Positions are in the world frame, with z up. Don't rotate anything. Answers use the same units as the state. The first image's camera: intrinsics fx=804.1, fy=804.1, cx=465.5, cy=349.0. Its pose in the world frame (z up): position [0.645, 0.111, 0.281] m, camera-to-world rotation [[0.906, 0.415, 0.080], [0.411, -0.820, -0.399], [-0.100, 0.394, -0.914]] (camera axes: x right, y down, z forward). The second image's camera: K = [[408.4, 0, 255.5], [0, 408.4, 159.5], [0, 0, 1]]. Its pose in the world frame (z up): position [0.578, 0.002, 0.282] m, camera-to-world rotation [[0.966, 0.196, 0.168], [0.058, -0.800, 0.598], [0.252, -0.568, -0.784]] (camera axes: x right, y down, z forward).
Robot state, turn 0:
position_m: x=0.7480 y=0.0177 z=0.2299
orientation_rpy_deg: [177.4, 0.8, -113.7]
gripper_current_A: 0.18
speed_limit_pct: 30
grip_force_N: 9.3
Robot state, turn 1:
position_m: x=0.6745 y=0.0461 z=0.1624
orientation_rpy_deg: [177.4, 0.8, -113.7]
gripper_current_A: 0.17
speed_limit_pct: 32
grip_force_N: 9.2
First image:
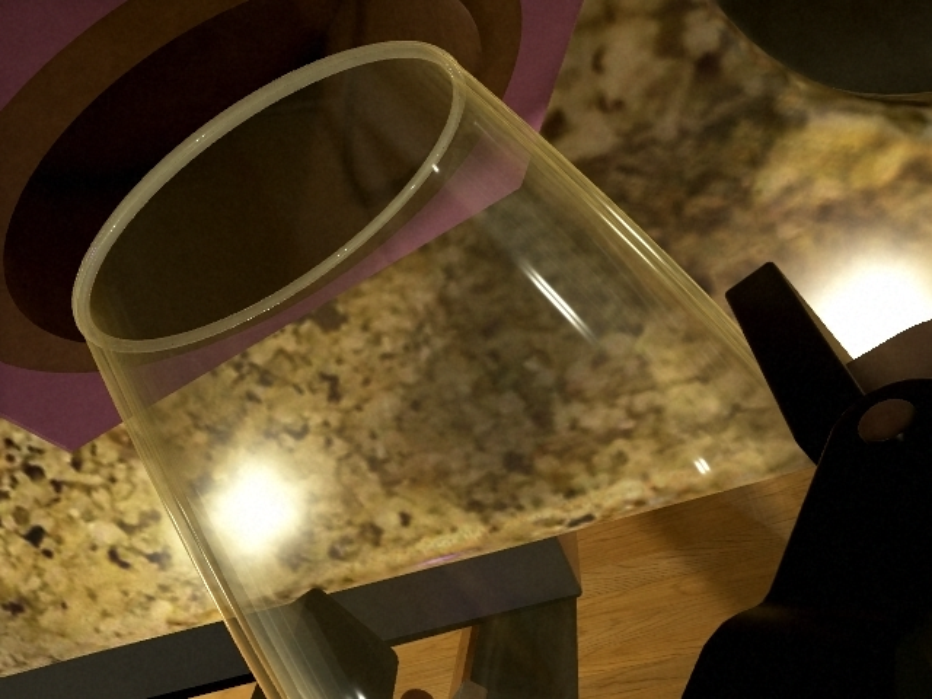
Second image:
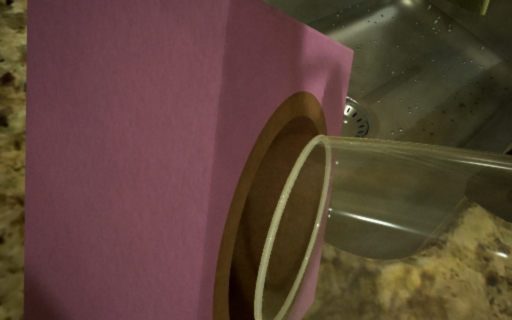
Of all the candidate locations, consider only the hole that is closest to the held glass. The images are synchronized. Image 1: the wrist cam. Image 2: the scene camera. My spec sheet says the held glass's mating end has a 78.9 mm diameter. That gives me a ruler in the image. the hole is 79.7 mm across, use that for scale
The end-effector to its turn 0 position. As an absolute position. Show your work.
Now at x=0.6745 y=0.0461 z=0.1624
Move by x=0.0735 y=-0.0284 z=0.0675
x: 0.6745 + 0.0735 = 0.7480
y: 0.0461 - 0.0284 = 0.0177
z: 0.1624 + 0.0675 = 0.2299
=> x=0.7480 y=0.0177 z=0.2299
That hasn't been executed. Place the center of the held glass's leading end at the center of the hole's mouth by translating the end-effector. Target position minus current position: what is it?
x=-0.0030 y=0.0013 z=-0.0022
